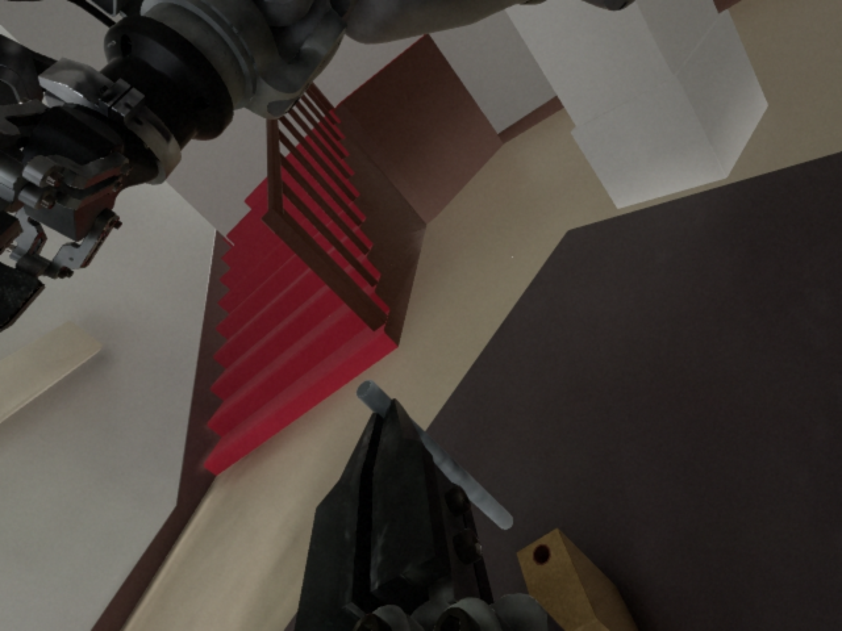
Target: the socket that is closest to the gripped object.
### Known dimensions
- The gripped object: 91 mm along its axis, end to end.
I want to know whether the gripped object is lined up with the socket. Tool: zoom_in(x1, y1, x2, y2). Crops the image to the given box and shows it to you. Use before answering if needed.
zoom_in(440, 460, 580, 600)
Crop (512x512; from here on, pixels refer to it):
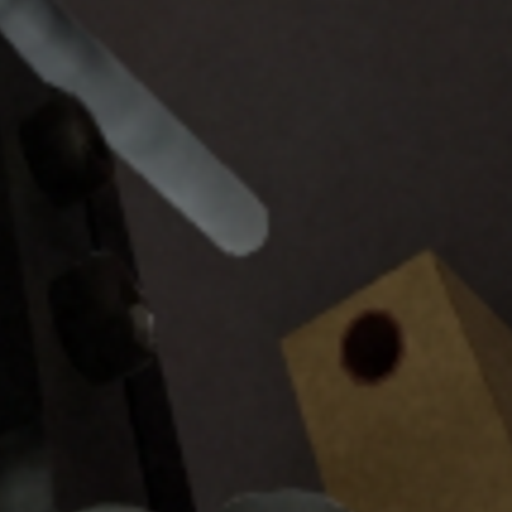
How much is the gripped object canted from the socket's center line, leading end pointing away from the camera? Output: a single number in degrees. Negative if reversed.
11
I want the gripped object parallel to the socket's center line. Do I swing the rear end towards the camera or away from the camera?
away
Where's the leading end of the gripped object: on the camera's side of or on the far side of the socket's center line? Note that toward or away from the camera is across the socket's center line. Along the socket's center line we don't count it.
far side
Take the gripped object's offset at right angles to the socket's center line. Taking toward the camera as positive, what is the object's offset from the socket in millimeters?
-4.4 mm
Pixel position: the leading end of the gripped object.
(244, 227)
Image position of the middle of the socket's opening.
(371, 346)
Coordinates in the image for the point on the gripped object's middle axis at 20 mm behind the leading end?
(157, 144)
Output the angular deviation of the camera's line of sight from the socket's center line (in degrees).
39
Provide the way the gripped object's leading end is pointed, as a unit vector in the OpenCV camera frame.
[0.55, 0.67, 0.50]
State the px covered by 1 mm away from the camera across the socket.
8.3
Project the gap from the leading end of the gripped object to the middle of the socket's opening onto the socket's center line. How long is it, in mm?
20.0 mm
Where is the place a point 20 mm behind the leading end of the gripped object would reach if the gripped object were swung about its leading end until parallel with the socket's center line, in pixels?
(134, 123)
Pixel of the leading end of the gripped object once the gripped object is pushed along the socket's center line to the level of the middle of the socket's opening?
(345, 323)
